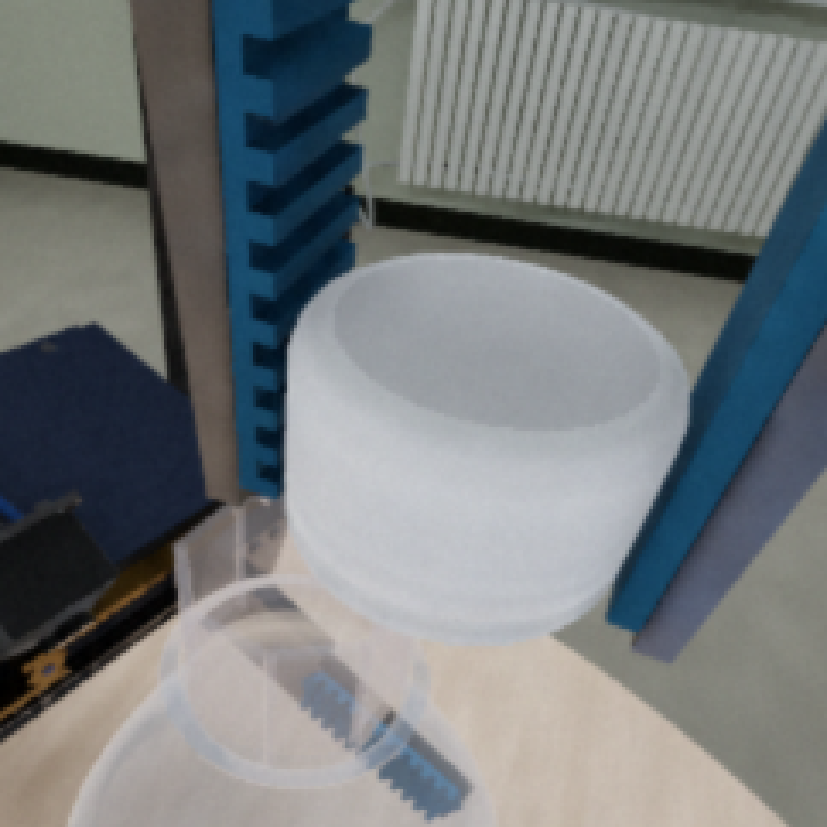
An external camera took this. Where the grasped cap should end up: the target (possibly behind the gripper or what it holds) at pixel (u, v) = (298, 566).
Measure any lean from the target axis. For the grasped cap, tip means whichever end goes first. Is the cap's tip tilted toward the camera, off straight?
No.
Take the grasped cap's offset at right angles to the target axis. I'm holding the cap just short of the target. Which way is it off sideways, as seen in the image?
Right.
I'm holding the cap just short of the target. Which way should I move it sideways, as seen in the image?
Left.
